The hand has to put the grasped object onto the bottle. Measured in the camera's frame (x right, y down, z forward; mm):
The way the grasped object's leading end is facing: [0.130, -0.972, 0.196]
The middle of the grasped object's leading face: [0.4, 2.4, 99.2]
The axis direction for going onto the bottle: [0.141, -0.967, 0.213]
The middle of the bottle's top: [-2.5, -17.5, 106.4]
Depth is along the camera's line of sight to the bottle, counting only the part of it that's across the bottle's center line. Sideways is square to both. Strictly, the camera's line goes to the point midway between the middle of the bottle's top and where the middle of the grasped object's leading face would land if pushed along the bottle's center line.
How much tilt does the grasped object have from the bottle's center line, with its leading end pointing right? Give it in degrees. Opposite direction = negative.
-1
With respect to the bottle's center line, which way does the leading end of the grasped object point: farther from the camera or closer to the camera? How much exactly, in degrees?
Closer, 1°
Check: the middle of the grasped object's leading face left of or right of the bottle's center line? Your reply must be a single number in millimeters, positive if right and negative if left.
5.6
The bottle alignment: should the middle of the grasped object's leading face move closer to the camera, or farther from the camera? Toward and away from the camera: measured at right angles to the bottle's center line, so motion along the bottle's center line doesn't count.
Farther
